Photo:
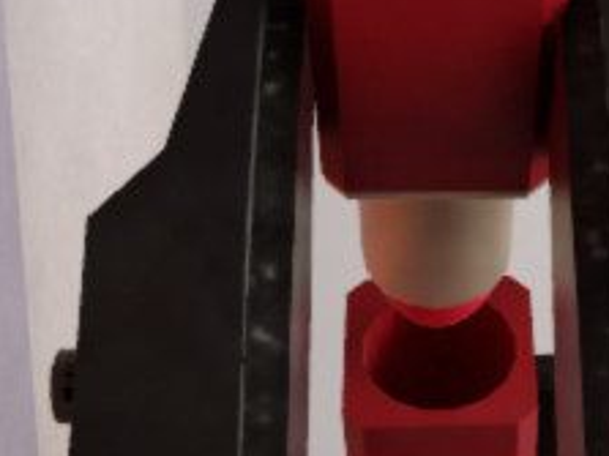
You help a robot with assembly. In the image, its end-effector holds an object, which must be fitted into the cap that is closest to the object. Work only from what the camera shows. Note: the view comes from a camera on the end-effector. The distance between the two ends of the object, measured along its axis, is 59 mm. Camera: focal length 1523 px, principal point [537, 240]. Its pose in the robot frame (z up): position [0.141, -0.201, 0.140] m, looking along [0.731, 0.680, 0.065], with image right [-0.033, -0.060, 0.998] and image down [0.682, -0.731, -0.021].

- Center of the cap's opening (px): [439, 348]
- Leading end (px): [436, 301]
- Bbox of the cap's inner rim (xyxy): [362, 291, 515, 409]
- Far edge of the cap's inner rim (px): [438, 290]
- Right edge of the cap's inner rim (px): [516, 346]
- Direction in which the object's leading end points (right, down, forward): [-0.05, 0.62, 0.79]
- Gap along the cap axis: 3.7 mm
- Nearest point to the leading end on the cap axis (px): [439, 326]
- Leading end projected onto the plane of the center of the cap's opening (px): [437, 323]
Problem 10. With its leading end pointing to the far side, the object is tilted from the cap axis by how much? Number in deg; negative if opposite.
5
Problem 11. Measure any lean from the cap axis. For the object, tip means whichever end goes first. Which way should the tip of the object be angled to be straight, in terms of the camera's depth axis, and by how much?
Toward the camera, 5°
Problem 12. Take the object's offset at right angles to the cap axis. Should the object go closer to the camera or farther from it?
Closer
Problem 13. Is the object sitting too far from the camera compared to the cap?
Yes
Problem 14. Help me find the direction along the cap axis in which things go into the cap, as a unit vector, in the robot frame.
[1.00, 0.00, 0.00]
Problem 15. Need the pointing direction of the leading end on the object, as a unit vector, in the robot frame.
[1.00, 0.09, -0.01]
